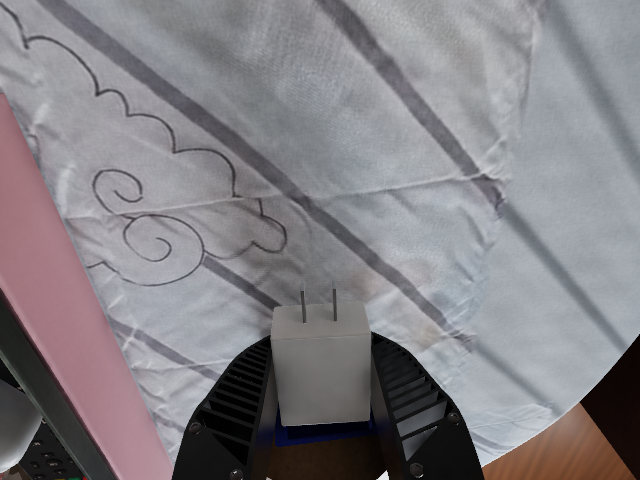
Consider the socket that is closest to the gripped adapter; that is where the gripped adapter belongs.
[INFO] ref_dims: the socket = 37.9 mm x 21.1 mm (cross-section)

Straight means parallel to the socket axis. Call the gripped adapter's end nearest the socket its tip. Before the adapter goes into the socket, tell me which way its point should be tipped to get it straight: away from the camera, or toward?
Away

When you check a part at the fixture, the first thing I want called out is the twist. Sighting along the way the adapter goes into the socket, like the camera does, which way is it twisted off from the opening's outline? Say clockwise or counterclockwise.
clockwise

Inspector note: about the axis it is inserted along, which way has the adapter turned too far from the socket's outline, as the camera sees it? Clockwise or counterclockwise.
clockwise
